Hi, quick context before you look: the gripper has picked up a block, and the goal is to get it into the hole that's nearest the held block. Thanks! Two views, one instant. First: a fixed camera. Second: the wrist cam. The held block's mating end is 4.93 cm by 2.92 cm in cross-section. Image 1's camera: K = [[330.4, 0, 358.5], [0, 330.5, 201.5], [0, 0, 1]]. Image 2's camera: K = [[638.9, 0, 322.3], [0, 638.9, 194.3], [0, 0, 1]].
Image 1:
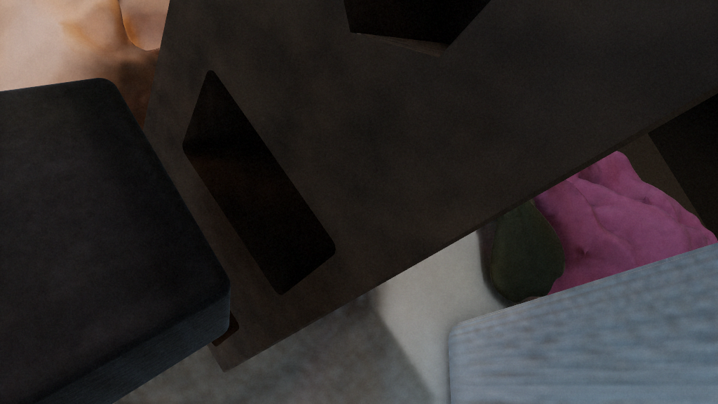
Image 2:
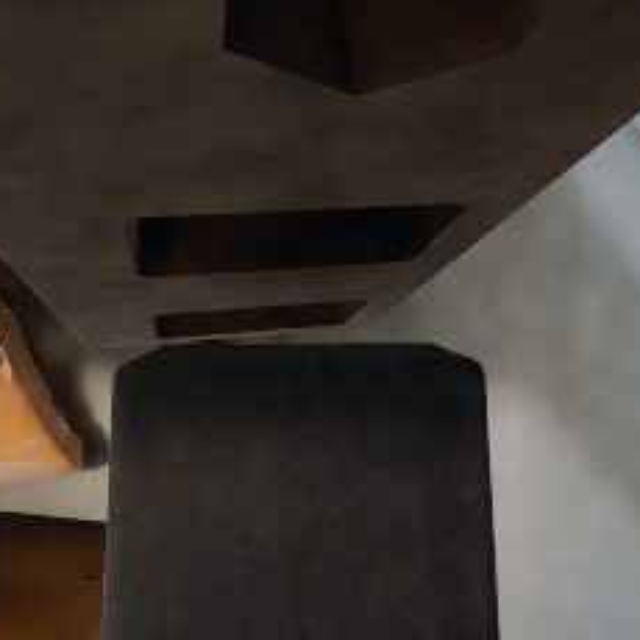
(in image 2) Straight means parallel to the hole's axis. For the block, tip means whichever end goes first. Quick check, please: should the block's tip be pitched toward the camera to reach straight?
No
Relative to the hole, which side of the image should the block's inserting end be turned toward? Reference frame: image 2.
Left
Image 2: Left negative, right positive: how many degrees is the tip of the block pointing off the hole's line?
6°
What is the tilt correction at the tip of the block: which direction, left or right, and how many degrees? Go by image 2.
Left, 6°
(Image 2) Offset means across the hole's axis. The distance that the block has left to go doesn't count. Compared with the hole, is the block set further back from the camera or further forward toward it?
Further forward
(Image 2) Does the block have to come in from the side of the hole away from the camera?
No
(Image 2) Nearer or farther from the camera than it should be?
nearer
